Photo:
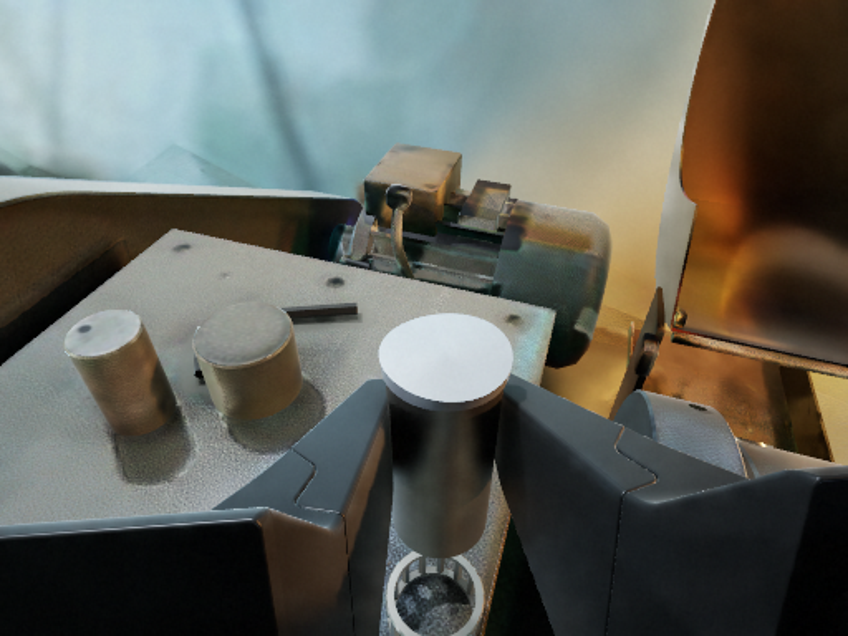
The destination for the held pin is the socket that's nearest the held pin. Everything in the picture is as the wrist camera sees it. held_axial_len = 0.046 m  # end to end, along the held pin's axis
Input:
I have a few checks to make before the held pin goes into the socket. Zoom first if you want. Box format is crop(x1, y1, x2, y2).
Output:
crop(160, 136, 660, 636)
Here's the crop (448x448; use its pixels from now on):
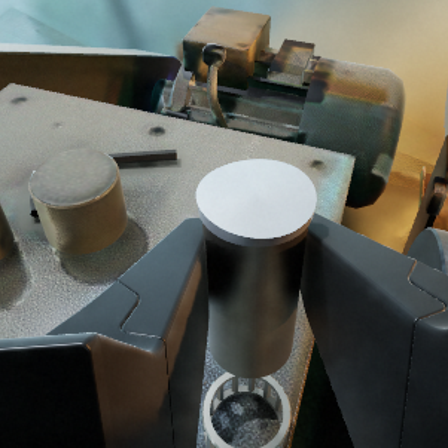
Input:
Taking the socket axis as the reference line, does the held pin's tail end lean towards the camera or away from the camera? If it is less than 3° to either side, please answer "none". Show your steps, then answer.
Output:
Lower end at (250, 340)
30 mm back along its center line: (253, 252)
If it were straight, that would be at (255, 261)
The difference has a component of 8.7 px away from the camera
At about 4.06 px/mm, that's 8.7 / 4.06 = 2.1 mm
Its tail end leans asin(2.1 / 30) = 4° that way, so its lower end points towards the camera
Answer: Away
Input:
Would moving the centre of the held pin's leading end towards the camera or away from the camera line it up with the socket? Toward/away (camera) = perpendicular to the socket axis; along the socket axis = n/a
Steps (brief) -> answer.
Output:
Lower end at (250, 340), socket at (246, 409)
Gap along the axis ≈ 33.8 mm
Pushed straight in, it lands at (246, 401)
Its miss has a component of 8.0 px away from the camera
Scale that way ≈ 3.67 px/mm
Offset = 8.0 / 3.67 = 2.2 mm
Answer: Towards
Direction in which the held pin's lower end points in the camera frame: [0.00, 0.80, 0.61]
